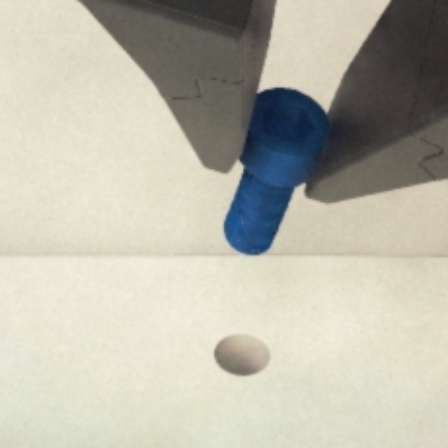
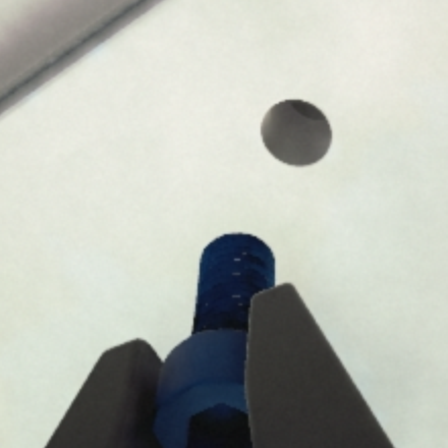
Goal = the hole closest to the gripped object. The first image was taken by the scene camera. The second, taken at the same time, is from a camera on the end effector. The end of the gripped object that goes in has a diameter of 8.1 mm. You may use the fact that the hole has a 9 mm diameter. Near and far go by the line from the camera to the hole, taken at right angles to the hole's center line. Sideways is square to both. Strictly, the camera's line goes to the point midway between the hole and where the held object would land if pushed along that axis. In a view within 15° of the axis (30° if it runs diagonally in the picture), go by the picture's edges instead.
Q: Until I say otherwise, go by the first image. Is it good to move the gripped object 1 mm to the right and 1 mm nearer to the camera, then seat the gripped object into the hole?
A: No. That move goes the wrong way. Swing the gripped object's tail end 9° to the left and 8° further from the camera, pivoting on its leading end. Move the gripped object 1 mm to the right and 1 mm further from the camera. Then slide it straight in.
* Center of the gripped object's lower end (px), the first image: (247, 234)
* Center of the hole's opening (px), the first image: (242, 353)
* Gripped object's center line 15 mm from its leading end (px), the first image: (268, 174)
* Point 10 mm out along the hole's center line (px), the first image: (246, 312)
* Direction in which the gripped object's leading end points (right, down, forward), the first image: [-0.18, 0.52, 0.83]
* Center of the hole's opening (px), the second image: (296, 133)
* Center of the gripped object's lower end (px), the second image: (237, 261)
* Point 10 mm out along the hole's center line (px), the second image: (278, 168)
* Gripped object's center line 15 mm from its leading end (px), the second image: (229, 346)
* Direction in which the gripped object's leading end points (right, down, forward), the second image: [0.05, -0.55, 0.83]
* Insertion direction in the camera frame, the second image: [0.25, -0.51, 0.82]
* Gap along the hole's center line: 29 mm
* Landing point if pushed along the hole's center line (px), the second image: (295, 144)
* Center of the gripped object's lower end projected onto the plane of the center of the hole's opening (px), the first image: (237, 359)
